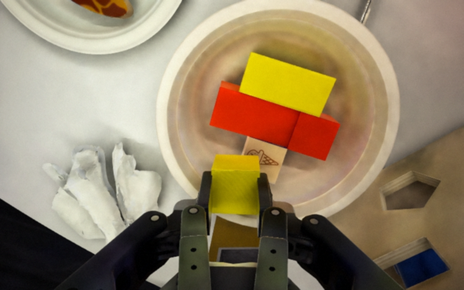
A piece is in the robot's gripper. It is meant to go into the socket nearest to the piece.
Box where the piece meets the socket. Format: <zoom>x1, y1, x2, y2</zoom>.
<zoom>140, 110, 320, 290</zoom>
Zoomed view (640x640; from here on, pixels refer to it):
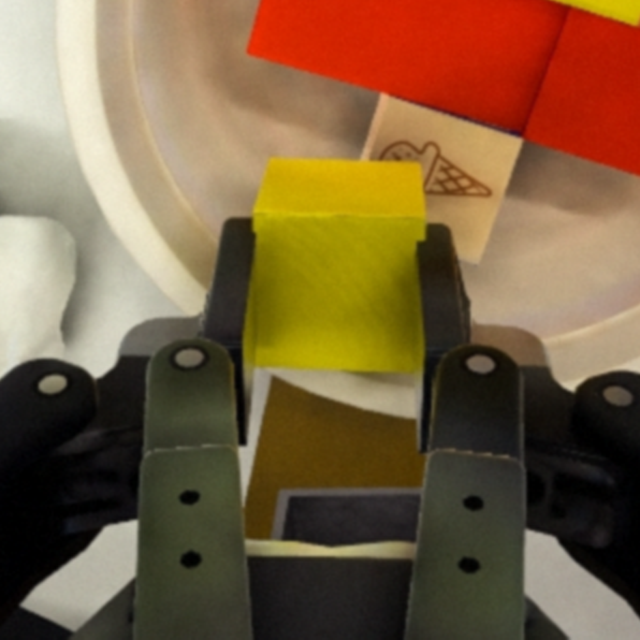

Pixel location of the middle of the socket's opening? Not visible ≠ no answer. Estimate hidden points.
[357, 547]

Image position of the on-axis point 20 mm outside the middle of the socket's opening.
[351, 466]

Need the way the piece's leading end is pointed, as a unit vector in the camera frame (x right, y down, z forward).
[-0.02, 0.96, 0.29]

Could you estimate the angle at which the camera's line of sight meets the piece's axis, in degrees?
63

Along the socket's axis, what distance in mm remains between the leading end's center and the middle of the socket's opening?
48 mm

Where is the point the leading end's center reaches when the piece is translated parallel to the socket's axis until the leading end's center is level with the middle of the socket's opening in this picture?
[355, 533]

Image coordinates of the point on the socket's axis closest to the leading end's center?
[341, 343]

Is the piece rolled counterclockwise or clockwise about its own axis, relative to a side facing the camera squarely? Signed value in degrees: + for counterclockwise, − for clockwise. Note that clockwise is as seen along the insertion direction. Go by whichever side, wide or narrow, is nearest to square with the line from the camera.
-2

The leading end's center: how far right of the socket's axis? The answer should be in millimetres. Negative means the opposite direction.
0

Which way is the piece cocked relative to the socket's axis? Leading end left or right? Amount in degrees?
5° left

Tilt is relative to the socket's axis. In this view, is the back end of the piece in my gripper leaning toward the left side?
No

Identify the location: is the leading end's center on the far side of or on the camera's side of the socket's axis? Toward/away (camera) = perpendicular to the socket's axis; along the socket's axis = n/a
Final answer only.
Far side

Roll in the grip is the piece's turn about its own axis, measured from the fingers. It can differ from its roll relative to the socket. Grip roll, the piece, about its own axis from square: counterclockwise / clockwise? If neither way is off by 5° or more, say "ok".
ok
